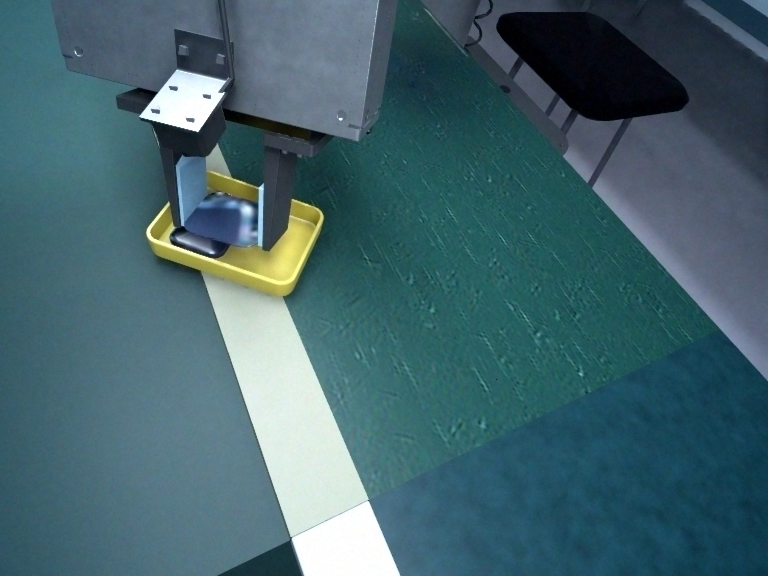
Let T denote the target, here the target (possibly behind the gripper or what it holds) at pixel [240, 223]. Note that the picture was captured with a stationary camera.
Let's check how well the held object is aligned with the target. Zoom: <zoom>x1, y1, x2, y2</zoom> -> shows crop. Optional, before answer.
<zoom>60, 70, 370, 380</zoom>
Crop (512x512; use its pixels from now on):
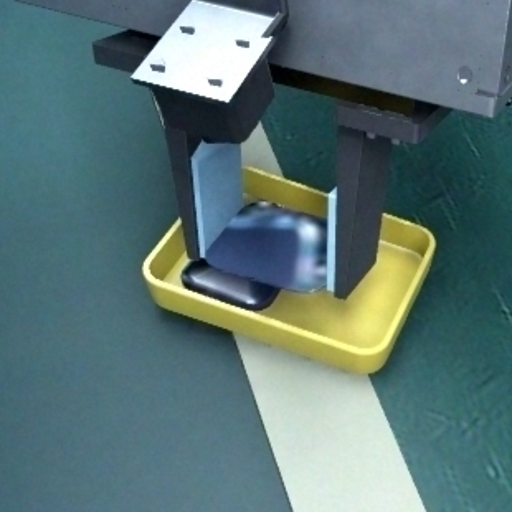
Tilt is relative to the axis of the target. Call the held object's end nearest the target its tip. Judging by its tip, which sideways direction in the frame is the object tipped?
Right
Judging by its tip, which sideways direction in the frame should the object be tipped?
Left
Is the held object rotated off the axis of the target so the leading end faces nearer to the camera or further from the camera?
nearer
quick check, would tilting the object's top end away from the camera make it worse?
yes
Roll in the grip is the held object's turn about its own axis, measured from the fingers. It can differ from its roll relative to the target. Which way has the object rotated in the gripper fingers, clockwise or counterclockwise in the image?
Clockwise
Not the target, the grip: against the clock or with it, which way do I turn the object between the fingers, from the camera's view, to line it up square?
against
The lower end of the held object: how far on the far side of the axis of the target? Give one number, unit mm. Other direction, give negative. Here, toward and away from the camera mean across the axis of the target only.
-7
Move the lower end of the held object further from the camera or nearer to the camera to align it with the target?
further
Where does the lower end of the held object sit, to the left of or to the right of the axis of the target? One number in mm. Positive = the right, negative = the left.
-5
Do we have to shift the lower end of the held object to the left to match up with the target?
no
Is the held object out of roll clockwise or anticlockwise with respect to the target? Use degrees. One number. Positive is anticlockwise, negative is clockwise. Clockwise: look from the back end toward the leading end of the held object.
-2
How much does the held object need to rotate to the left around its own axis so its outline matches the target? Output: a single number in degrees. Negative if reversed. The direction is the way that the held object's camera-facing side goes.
-2
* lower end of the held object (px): [283, 248]
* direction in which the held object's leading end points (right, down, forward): [-0.09, 0.62, 0.78]
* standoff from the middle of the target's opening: 11 mm
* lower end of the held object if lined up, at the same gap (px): [297, 234]
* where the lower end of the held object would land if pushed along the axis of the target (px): [284, 267]
